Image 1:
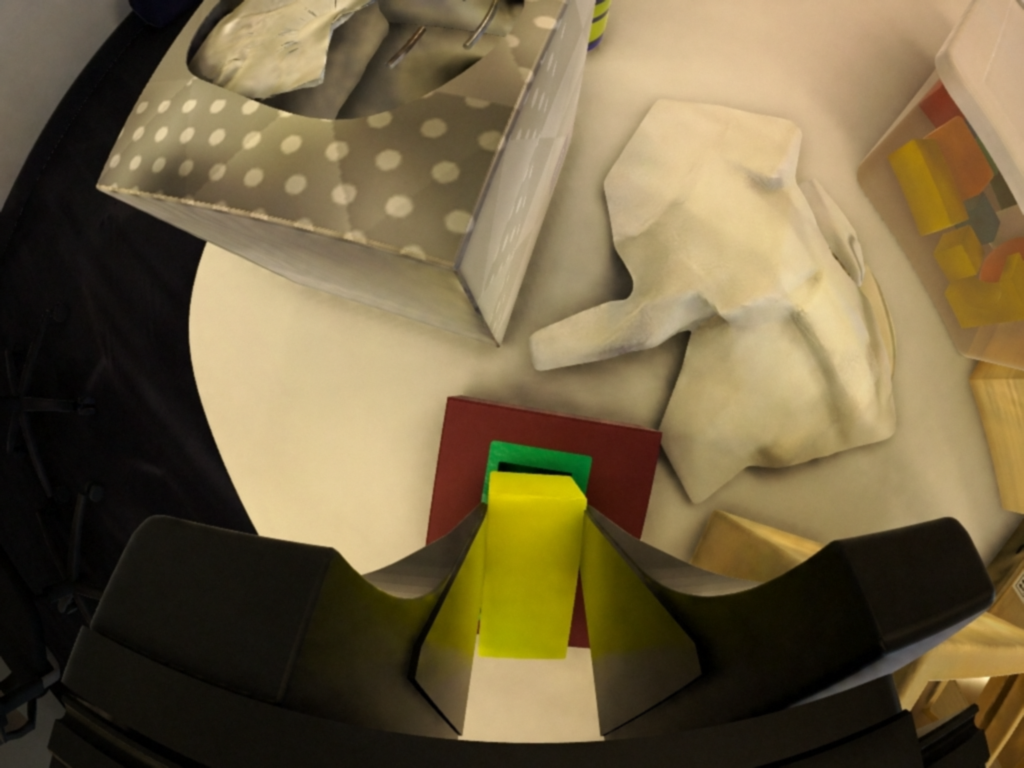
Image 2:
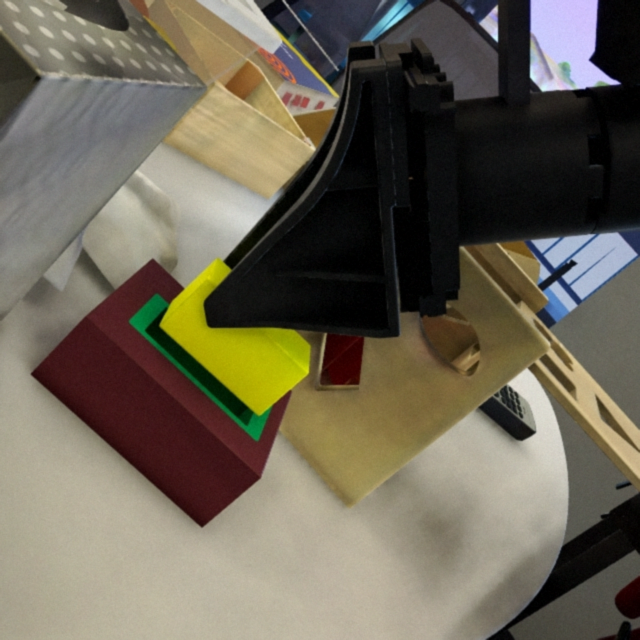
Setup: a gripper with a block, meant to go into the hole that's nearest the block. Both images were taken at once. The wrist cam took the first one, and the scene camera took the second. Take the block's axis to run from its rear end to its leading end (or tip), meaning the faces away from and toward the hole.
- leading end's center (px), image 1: (524, 548)
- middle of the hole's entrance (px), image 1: (525, 542)
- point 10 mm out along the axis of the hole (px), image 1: (525, 551)
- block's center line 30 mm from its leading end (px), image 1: (530, 584)
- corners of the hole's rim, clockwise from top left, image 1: (498, 461), (579, 474), (549, 614), (474, 603)
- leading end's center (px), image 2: (214, 358)
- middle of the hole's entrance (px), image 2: (205, 365)
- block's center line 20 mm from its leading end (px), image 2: (245, 329)
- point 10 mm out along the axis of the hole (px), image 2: (220, 351)
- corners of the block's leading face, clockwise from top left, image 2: (171, 301), (264, 387), (258, 417), (157, 326)
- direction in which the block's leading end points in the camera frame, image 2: [-0.72, 0.64, 0.27]
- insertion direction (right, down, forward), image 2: [-0.70, 0.64, 0.33]
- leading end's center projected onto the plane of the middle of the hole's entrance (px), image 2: (206, 366)
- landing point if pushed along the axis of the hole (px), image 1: (524, 543)
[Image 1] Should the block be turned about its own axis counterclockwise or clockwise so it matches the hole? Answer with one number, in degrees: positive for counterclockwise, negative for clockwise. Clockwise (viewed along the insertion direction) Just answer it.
-5.2
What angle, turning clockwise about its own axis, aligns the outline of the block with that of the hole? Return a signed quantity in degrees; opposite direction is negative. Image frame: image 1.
+5.2
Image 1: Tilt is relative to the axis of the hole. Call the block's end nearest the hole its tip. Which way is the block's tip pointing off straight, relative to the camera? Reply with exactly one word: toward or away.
toward
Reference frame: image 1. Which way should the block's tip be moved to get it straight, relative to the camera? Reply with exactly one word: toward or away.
away
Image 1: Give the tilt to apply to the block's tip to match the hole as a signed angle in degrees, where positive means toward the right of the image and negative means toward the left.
+2.9°
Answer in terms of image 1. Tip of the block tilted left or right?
Left
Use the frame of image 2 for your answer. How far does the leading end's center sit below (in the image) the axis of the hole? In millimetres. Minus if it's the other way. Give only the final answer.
+0.5
